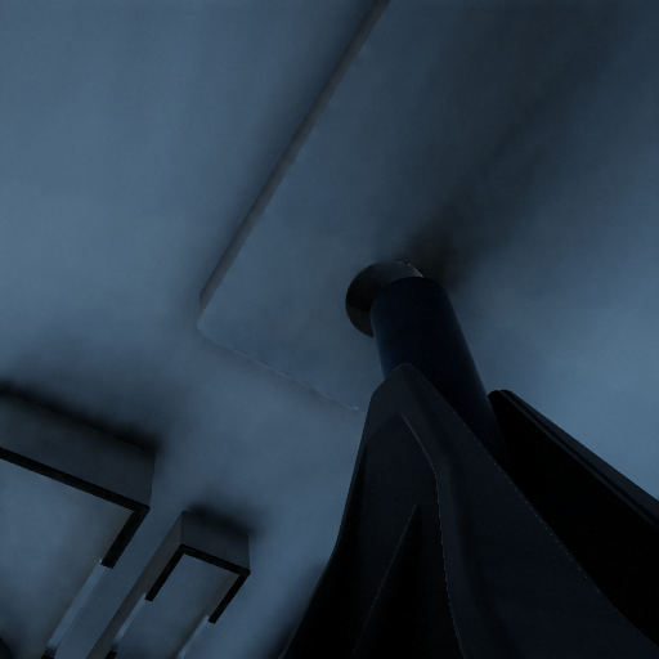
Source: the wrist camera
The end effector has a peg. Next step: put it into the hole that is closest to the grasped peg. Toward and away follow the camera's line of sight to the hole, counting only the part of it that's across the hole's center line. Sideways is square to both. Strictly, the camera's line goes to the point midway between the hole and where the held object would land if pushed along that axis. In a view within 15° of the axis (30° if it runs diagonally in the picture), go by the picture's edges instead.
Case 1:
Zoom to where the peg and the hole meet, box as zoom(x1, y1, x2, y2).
zoom(300, 210, 520, 430)
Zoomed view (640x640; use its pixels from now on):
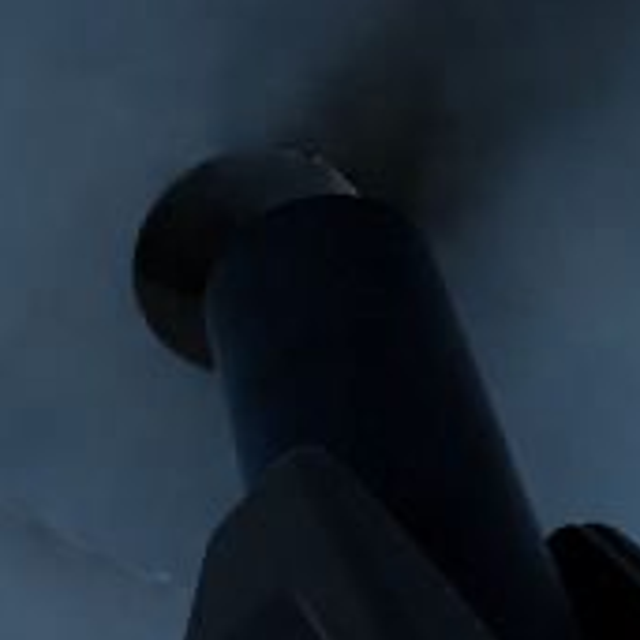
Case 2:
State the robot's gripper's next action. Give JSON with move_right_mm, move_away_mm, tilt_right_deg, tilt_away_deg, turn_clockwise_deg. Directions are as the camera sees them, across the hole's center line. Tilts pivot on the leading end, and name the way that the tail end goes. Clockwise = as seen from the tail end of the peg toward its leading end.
{"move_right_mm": -3.0, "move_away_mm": -0.3, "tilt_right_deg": 7, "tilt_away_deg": -7, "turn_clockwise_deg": 0}
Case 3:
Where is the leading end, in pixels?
(320, 292)
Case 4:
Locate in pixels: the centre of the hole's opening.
(254, 263)
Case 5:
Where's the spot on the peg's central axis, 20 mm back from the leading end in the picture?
(375, 474)
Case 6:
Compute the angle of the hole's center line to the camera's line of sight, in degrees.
26°
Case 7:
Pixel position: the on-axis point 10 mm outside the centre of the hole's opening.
(284, 321)
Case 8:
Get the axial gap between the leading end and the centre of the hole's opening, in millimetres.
8.2 mm
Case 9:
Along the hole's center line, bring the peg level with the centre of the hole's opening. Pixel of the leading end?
(294, 246)
